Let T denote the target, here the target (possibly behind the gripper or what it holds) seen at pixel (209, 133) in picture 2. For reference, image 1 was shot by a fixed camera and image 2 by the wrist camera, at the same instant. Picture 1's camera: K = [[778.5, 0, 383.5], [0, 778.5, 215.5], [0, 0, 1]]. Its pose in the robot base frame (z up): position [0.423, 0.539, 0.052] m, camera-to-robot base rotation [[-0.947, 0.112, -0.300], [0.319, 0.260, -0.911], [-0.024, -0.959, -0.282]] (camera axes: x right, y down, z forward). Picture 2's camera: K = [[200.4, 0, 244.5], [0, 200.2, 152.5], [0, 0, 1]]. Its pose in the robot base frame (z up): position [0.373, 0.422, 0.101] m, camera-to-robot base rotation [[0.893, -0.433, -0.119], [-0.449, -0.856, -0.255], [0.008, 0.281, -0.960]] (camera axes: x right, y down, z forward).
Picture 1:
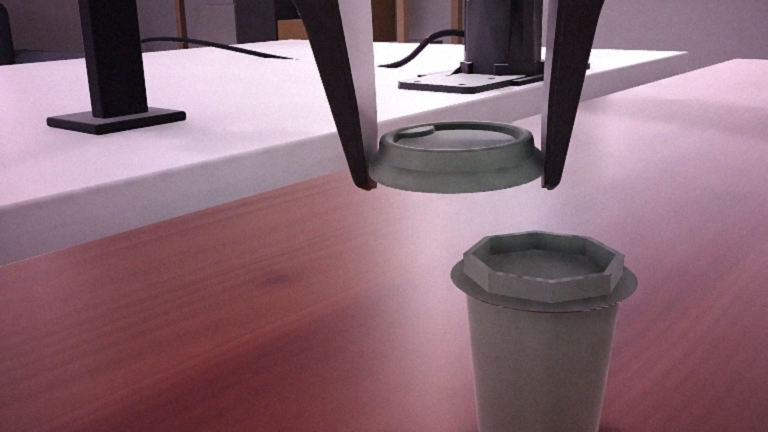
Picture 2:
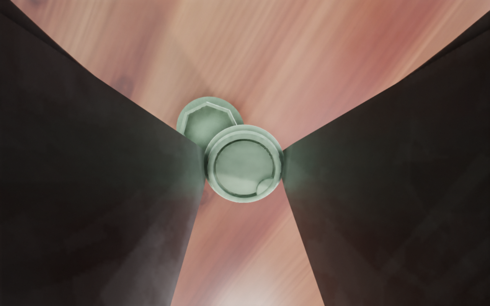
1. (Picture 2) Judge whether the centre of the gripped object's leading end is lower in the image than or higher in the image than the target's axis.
lower

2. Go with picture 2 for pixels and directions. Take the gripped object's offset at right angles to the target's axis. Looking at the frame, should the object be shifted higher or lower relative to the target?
Higher
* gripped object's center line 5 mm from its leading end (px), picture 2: [244, 168]

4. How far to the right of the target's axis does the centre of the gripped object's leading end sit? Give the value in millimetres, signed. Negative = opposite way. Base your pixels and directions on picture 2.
17

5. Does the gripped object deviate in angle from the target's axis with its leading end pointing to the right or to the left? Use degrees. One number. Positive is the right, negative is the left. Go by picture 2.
-1
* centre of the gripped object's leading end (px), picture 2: [244, 164]
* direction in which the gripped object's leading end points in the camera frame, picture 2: [-0.03, -0.26, 0.97]
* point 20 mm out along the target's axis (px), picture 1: [546, 152]
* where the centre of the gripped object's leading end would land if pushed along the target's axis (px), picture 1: [456, 234]
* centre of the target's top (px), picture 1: [542, 254]
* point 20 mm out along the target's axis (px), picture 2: [201, 142]

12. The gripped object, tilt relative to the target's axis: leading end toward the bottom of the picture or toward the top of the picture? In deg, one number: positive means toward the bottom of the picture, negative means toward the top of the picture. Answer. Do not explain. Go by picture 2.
1
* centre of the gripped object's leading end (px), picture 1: [456, 169]
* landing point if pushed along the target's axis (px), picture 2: [243, 155]
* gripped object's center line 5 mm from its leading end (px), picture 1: [455, 145]
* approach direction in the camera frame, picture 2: [-0.01, -0.28, 0.96]

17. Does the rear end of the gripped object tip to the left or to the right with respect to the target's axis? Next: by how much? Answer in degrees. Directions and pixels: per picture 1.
1 deg left
